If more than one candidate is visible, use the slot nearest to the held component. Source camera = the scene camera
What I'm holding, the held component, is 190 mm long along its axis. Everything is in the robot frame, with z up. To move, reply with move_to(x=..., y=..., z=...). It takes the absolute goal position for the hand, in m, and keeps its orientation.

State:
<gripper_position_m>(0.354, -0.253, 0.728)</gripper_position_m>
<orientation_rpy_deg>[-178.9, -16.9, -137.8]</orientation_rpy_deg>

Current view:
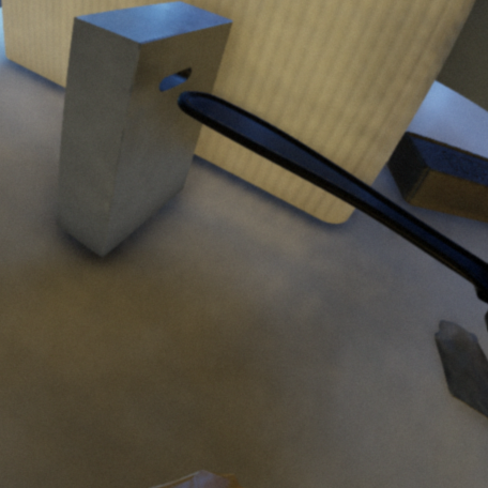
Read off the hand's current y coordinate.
-0.253 m
